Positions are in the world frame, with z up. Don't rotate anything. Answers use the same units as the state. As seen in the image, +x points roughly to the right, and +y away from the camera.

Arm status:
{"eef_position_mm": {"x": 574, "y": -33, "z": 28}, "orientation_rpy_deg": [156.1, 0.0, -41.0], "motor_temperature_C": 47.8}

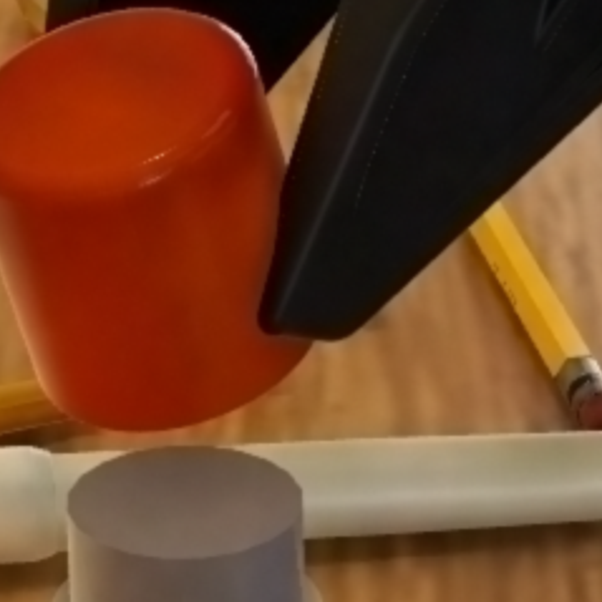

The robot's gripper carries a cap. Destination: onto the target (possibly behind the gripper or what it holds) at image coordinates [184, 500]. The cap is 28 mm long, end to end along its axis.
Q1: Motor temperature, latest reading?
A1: 47.8 C
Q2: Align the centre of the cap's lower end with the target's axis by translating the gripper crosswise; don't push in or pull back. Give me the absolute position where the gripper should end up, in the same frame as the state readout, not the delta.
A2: {"x": 574, "y": -33, "z": 28}
